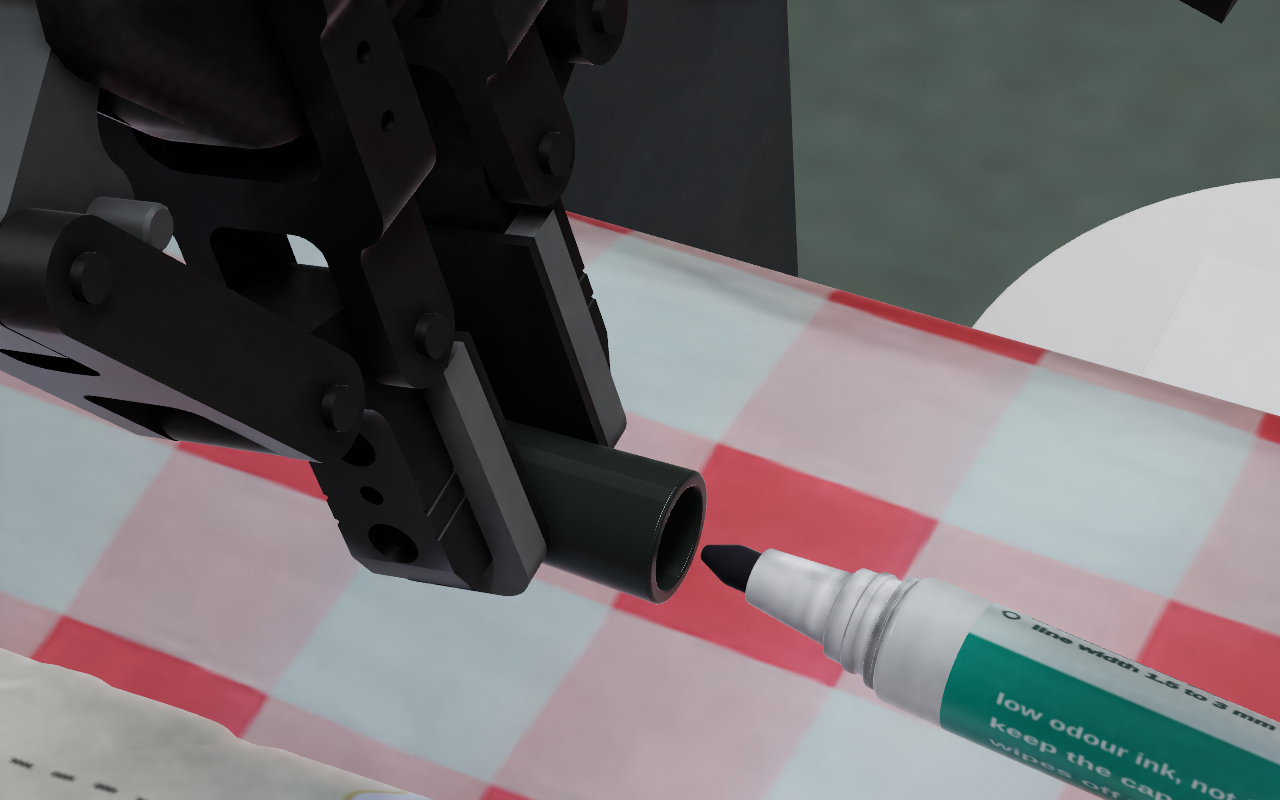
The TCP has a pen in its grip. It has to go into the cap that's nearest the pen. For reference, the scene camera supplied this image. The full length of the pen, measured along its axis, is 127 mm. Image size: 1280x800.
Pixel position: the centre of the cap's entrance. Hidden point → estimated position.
(679, 538)
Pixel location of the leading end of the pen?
(703, 551)
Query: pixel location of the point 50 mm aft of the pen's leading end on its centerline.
(1084, 715)
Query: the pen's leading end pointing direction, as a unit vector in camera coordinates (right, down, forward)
[-0.87, -0.36, 0.34]
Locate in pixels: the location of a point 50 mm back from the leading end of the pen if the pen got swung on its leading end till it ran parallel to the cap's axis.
(1100, 677)
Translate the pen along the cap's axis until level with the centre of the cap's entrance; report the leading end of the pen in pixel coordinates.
(689, 547)
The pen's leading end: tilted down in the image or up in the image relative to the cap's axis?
Up
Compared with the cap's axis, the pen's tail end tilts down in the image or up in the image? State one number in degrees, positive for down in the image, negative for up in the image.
+5
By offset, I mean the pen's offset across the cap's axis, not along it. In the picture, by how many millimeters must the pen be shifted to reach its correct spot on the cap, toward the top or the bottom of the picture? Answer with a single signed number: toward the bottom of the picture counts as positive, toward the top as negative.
-0.6 mm
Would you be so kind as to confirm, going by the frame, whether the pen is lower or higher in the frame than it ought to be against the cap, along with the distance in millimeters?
Lower, 0.6 mm
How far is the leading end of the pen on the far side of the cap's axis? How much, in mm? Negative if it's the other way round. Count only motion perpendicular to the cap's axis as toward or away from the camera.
+4.8
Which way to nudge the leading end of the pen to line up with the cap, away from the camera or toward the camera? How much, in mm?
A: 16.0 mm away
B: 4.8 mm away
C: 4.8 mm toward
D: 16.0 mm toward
C
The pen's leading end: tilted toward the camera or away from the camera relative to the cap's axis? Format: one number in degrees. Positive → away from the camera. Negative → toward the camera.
+1
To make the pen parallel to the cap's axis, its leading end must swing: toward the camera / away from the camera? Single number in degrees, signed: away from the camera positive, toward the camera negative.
-1
